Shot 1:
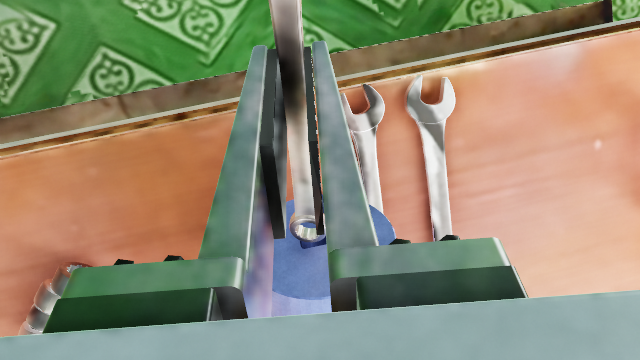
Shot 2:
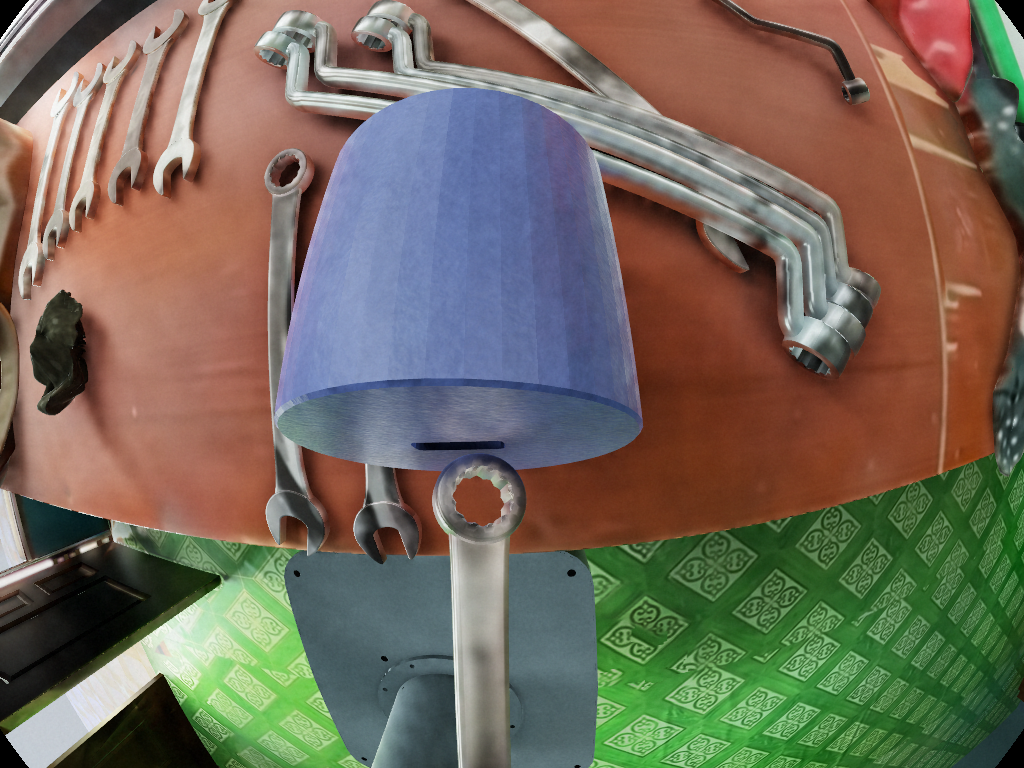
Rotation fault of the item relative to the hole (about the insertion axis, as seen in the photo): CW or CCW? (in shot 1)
CW
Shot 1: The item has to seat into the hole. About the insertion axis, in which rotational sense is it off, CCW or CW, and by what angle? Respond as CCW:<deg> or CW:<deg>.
CW:19
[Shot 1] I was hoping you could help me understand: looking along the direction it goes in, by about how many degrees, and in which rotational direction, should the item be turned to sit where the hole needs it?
19° counterclockwise
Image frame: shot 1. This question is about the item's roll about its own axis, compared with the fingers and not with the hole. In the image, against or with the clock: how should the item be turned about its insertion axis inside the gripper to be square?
against the clock
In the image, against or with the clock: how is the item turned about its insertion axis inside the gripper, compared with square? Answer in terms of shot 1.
with the clock
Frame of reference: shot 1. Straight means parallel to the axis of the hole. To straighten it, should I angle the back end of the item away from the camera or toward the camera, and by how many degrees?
Away from the camera, 7 degrees
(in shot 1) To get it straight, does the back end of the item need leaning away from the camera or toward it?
Away from the camera
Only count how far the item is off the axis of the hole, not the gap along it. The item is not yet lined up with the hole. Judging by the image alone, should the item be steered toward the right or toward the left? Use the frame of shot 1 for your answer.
Toward the right
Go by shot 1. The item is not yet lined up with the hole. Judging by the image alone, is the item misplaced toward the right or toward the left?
Toward the left
